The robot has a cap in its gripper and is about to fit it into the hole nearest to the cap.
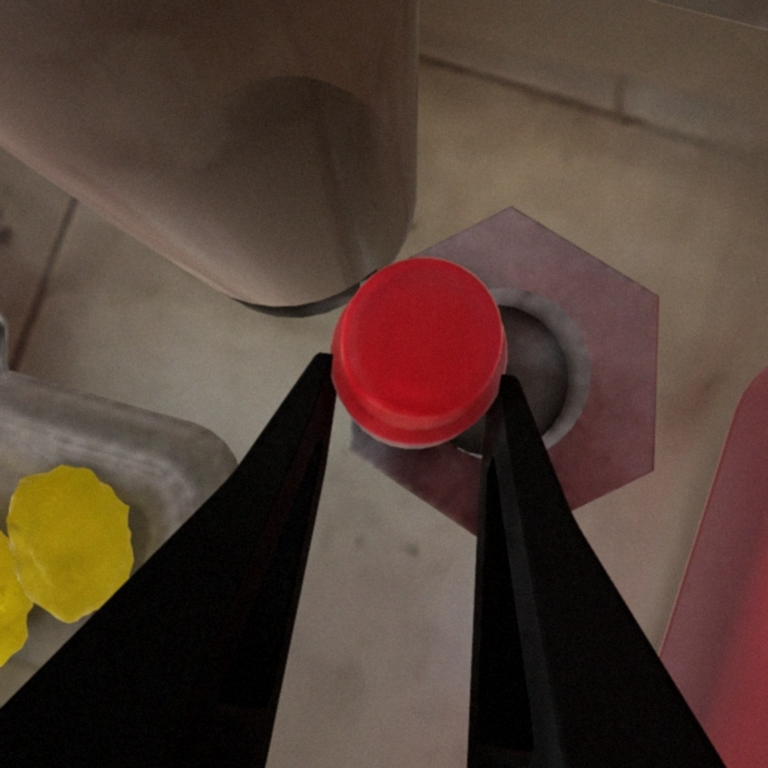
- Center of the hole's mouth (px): [503, 373]
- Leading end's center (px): [414, 369]

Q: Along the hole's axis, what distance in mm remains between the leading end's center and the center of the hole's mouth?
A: Can't tell exactly when looking along the axis: probably 3 to 17 mm. A look from the side would settle it.
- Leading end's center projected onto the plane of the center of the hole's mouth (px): [414, 372]

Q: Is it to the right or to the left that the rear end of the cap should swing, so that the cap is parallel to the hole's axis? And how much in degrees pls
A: Left, 2°

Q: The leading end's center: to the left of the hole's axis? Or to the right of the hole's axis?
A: Left

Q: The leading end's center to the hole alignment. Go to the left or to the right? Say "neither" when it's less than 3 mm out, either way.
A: Right

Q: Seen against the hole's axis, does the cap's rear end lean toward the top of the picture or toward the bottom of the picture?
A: Up

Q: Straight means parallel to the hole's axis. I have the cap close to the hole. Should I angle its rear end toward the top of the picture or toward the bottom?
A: Bottom
